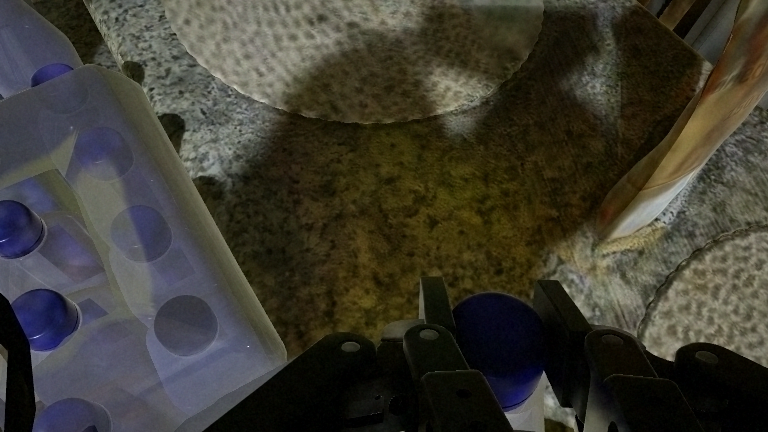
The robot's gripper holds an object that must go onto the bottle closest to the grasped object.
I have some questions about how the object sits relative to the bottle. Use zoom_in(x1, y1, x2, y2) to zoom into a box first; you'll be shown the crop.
zoom_in(340, 192, 580, 432)
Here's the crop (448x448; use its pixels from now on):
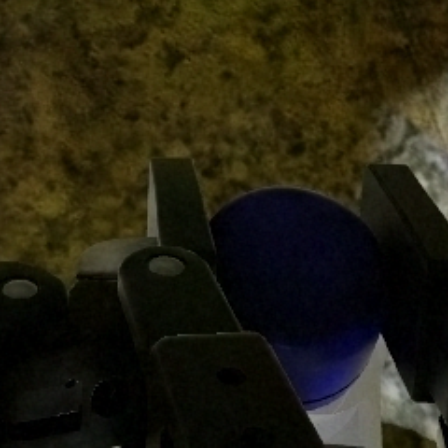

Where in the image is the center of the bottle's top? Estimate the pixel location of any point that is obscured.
[311, 333]

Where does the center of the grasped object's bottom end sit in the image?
[276, 321]

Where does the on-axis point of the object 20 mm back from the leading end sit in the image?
[295, 261]

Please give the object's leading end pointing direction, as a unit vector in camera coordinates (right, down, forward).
[0.01, 0.67, 0.75]

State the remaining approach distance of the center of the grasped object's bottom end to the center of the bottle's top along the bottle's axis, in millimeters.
5 mm

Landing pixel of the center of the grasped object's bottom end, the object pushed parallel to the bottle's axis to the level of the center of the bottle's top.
[268, 327]

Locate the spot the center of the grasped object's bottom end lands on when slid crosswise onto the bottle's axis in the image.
[320, 327]

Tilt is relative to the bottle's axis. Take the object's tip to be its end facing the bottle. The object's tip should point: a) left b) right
a

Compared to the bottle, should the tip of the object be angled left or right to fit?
Left.

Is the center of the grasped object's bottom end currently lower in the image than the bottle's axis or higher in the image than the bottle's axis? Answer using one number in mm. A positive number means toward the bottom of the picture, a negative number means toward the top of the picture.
-1

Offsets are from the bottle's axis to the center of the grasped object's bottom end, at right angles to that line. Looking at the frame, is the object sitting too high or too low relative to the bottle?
Too high

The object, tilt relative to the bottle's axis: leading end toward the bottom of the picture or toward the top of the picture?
down

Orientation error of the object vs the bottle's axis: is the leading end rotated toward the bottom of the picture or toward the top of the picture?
down
